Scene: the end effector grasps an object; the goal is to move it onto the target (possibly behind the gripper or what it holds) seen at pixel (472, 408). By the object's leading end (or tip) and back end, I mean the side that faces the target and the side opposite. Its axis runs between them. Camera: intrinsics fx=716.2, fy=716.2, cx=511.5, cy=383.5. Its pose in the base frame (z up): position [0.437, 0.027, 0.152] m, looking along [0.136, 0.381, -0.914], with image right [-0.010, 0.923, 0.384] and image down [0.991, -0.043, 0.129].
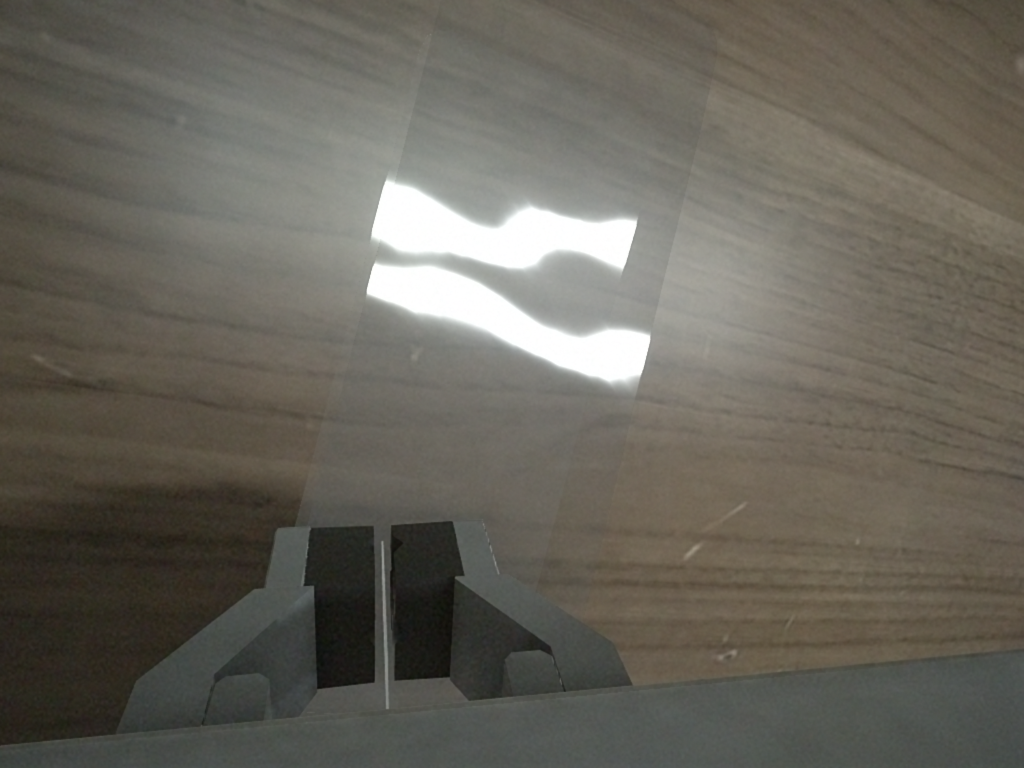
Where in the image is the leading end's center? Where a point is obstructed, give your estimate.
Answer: (515, 333)

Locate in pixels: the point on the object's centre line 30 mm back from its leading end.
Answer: (589, 330)

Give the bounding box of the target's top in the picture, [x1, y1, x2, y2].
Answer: [242, 16, 672, 734]

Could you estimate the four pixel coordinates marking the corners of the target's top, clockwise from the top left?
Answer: (423, 16), (672, 129), (511, 734), (242, 727)

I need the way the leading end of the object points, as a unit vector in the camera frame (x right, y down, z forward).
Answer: [-0.39, -0.05, 0.92]

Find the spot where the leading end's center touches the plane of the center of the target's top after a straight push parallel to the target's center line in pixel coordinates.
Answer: (478, 327)

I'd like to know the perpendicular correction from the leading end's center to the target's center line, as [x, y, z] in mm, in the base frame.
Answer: [18.4, -1.5, 0.0]

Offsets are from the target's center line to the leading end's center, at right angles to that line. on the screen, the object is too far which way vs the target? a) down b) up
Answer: b

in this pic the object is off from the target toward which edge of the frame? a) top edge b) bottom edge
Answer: a

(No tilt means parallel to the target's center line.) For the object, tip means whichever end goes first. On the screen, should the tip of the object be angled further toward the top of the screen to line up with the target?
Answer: Yes

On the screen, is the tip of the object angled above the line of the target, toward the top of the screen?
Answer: No

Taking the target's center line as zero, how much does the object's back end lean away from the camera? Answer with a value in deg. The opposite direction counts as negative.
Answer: -1

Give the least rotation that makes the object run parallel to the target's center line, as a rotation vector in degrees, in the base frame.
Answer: [0, 4, 0]

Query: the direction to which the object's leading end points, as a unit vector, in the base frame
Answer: [0.08, 0.00, -1.00]

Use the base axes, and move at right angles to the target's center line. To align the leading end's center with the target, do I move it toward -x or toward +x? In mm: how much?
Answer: +x, 18 mm

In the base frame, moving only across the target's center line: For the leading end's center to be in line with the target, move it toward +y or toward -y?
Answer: -y

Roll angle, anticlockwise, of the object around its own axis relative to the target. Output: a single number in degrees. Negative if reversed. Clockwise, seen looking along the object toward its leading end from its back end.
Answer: -1

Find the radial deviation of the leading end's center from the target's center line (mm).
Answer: 18 mm
